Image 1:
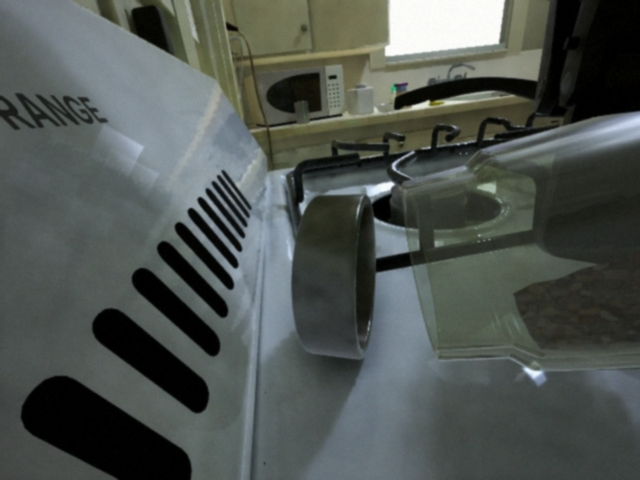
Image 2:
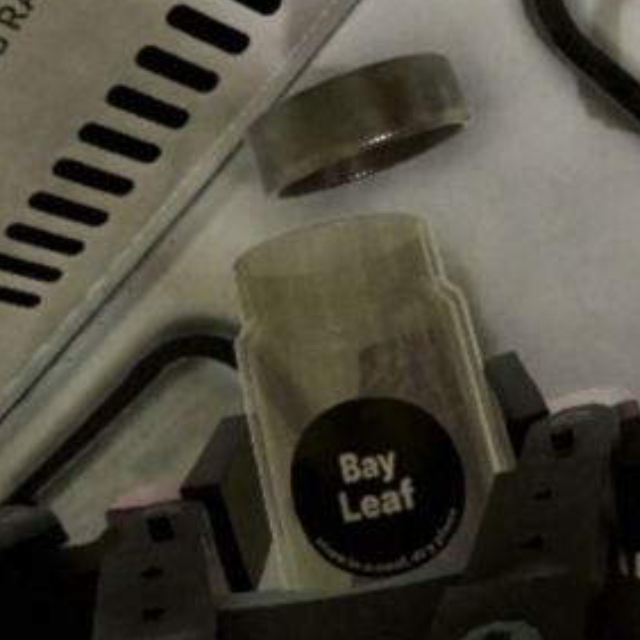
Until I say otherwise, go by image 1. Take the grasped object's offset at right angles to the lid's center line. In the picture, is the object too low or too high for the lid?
It's too high in the picture.
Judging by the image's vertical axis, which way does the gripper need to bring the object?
Down
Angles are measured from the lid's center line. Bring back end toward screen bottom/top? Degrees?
Toward screen bottom, 11°
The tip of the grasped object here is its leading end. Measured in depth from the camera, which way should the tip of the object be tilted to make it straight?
Toward the camera
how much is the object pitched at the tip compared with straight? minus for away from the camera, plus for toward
-7°
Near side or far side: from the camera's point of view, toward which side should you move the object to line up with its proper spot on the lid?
Far side
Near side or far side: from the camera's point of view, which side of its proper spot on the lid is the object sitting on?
Near side
